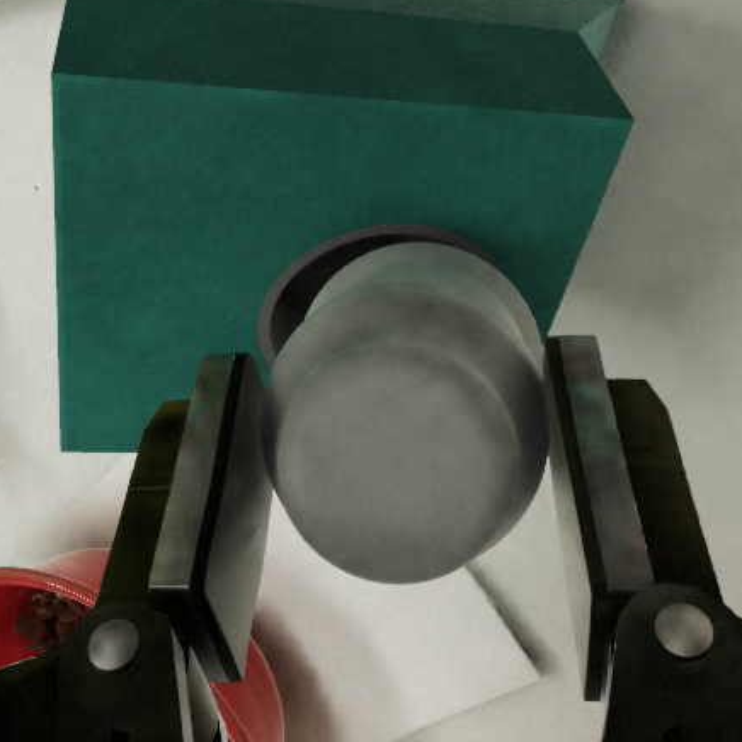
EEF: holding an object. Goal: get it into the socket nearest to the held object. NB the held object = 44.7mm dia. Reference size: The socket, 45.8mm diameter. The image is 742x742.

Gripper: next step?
Tilt the object's rear end 5° right and 38° farther from the camera, pivoting on its leading end. Move the object 5 mm left and 5 mm farther from the camera. Then slide it straight in.
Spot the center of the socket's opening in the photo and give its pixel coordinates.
(384, 323)
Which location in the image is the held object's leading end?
(418, 363)
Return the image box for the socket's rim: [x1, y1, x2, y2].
[270, 233, 497, 401]
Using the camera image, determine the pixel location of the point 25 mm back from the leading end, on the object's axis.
(412, 391)
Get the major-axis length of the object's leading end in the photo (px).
246
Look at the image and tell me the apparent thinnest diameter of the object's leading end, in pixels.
239
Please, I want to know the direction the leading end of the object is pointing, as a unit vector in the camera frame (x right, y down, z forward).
[0.12, -0.06, 0.99]
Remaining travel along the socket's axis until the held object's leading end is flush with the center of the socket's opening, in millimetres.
17 mm
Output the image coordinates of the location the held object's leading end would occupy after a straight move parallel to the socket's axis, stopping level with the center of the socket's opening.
(403, 302)
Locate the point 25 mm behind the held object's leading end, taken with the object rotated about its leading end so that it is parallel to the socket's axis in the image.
(446, 473)
